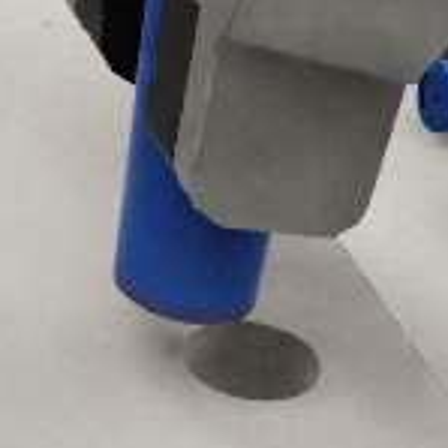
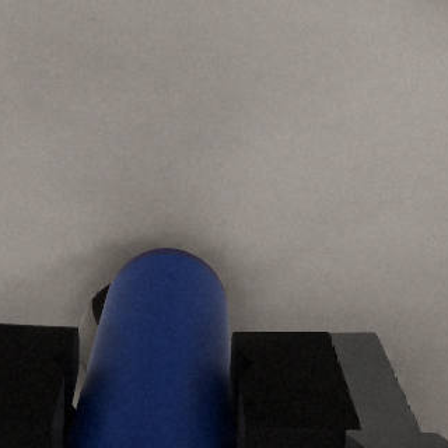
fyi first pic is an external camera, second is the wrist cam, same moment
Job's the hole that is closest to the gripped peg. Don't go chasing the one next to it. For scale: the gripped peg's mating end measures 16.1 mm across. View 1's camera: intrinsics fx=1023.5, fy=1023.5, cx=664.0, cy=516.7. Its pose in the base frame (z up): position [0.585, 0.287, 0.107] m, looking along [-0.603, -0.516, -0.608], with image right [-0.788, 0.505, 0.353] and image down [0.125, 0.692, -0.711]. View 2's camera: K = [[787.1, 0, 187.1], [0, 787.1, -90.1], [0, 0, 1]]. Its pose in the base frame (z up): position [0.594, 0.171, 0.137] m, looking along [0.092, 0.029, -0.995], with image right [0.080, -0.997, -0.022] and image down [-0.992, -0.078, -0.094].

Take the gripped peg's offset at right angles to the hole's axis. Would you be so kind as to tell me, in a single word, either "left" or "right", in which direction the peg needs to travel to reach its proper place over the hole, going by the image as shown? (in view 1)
right
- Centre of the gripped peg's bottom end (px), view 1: [186, 289]
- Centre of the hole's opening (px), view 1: [253, 358]
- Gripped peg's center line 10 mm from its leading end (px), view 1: [197, 216]
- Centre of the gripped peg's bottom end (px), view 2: [166, 308]
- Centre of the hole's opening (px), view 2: [137, 339]
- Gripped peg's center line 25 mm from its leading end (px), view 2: [155, 428]
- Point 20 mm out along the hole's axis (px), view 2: [122, 418]
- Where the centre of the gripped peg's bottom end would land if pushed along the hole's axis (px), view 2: [169, 285]
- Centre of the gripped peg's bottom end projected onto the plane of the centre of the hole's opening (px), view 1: [181, 342]
